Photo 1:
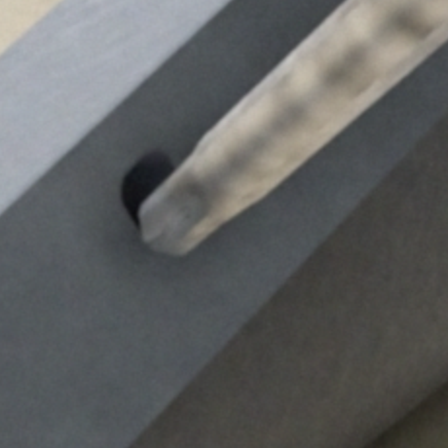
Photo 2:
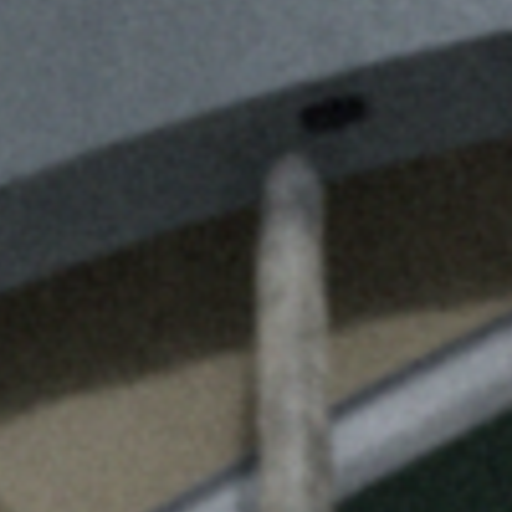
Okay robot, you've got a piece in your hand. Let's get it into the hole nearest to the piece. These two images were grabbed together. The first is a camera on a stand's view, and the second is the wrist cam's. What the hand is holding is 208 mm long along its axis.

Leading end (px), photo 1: (151,241)
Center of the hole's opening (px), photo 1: (155,195)
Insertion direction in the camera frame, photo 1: [-0.57, 0.07, 0.82]
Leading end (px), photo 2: (294,155)
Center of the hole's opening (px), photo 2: (335,114)
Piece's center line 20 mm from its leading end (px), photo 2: (296,280)
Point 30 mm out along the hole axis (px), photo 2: (432,362)
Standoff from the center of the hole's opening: 3 mm
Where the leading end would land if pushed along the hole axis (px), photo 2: (285,134)
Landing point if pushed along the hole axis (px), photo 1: (125,245)
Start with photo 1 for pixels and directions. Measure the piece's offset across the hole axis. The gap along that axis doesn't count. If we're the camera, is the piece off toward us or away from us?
toward us
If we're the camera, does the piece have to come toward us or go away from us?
away from us
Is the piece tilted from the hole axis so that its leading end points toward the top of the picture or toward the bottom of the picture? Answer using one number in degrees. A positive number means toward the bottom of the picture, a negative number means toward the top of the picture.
+15
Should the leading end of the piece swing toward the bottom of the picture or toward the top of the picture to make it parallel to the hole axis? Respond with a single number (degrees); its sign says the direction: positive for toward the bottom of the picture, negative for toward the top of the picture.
-15
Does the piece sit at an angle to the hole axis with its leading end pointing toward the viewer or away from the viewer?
Away
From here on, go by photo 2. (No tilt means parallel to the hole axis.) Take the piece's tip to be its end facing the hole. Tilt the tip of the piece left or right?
Left
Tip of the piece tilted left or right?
Right
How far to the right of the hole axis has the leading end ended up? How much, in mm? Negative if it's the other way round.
-5
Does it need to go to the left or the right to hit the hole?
right
